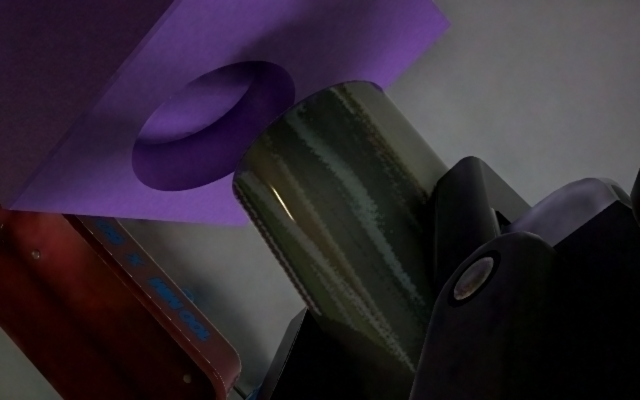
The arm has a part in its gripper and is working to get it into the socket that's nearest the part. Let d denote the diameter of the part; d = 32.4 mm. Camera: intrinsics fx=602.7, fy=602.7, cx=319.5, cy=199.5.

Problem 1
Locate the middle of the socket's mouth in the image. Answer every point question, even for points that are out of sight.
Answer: (218, 131)
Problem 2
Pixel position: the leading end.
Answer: (309, 145)
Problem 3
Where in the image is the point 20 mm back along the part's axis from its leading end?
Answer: (374, 232)
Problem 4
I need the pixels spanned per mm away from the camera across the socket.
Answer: 2.9
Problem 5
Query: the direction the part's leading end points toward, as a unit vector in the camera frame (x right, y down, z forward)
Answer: [-0.55, -0.76, 0.35]
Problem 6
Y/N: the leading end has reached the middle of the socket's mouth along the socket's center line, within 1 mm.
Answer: no
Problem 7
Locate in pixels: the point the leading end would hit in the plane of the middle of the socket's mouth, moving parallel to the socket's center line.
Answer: (270, 92)
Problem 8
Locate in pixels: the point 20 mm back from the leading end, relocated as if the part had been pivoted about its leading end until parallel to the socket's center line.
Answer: (374, 232)
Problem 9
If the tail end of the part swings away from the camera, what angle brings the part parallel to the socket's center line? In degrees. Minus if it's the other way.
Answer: 0
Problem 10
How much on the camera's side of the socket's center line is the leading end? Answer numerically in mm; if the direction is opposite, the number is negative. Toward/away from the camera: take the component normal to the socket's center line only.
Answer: 0.5
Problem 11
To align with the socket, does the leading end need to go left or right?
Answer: left
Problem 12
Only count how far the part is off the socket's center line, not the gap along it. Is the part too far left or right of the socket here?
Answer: right
